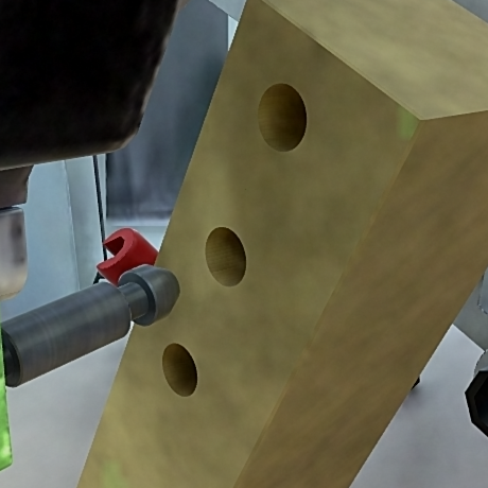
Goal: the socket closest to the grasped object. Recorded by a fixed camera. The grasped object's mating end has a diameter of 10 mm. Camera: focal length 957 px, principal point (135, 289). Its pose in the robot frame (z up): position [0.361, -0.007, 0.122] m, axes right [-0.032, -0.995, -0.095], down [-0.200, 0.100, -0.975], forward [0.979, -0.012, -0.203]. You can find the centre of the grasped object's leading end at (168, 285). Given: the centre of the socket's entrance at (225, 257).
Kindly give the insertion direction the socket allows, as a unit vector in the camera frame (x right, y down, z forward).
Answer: [0.80, -0.20, 0.57]
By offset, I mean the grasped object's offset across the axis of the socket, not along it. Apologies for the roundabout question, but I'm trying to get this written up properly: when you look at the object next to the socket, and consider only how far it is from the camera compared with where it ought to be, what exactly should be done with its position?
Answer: Move it closer to the camera
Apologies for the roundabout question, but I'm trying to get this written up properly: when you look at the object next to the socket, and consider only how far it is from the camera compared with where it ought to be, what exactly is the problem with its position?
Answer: It's too far from the camera
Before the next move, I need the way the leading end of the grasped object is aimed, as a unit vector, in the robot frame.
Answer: [0.65, -0.75, 0.10]
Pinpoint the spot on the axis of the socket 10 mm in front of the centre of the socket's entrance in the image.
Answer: (182, 267)
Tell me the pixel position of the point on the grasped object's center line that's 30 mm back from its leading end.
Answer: (33, 343)
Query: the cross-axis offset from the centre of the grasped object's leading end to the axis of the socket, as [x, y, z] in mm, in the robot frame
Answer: [-0.7, -0.5, 2.8]
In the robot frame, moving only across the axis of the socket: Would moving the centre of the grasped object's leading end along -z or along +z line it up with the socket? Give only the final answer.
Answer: +z
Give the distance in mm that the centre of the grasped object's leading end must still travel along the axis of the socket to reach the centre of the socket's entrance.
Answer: 12.9 mm
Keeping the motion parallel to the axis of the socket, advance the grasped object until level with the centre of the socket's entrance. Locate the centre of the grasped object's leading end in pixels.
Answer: (223, 271)
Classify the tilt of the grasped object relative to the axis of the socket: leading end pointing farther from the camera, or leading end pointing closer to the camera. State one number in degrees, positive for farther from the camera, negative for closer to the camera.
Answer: 4
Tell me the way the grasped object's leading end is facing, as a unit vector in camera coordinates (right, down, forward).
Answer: [0.72, -0.30, 0.63]
